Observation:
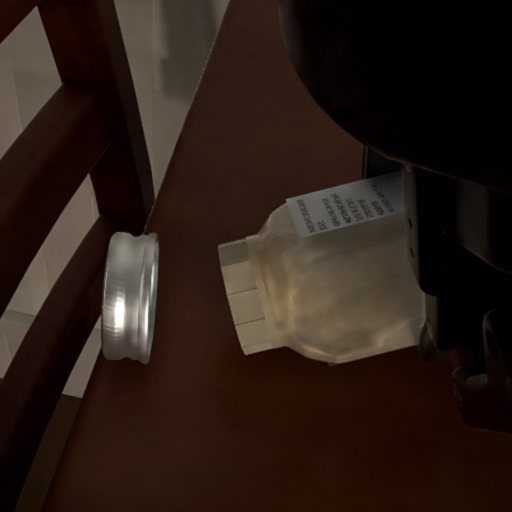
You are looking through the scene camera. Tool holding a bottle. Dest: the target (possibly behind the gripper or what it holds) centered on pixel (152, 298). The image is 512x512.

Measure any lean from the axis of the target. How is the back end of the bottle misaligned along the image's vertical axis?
Tilted up
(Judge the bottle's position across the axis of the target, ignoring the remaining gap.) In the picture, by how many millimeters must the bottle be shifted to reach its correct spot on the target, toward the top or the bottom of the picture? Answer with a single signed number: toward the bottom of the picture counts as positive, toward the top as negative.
+1.1 mm
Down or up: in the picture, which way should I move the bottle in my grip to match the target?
down
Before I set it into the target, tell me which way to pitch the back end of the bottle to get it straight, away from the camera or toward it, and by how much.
Away from the camera by 6°
